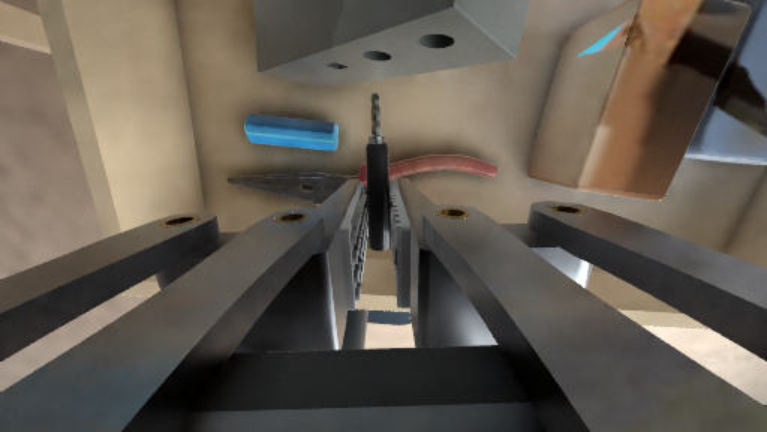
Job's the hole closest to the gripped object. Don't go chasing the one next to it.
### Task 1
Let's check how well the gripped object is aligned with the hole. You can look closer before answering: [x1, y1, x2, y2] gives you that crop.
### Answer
[290, 0, 470, 180]
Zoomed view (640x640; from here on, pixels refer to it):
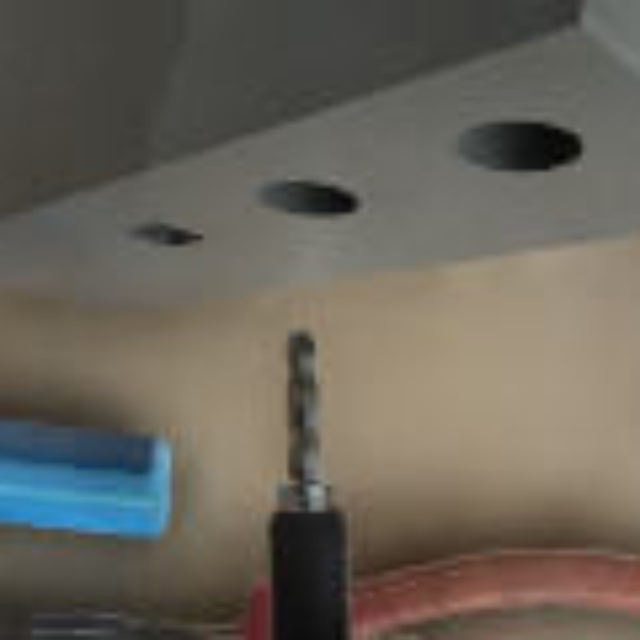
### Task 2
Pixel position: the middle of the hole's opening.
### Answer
(307, 199)
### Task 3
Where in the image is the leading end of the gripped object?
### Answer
(299, 331)
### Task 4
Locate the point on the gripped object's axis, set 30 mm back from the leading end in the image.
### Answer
(310, 627)
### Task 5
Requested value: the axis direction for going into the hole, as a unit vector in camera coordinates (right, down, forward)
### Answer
[0.08, -0.95, -0.29]
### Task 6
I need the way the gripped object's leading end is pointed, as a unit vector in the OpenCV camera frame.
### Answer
[-0.03, -0.93, -0.37]
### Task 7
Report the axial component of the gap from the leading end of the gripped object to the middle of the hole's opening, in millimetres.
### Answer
9.9 mm
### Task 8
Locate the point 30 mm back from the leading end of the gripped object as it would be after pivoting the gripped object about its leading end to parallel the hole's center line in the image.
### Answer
(281, 630)
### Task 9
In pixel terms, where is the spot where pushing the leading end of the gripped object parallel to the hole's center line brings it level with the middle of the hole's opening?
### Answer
(306, 218)
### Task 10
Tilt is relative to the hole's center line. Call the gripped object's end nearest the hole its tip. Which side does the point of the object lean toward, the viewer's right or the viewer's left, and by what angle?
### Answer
The viewer's left, 6°
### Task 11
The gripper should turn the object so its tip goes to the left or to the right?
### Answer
So the tip goes to the right.
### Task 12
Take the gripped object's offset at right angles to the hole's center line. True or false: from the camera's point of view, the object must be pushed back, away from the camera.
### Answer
False
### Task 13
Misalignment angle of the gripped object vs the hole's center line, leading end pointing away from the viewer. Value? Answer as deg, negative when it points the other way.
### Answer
-4
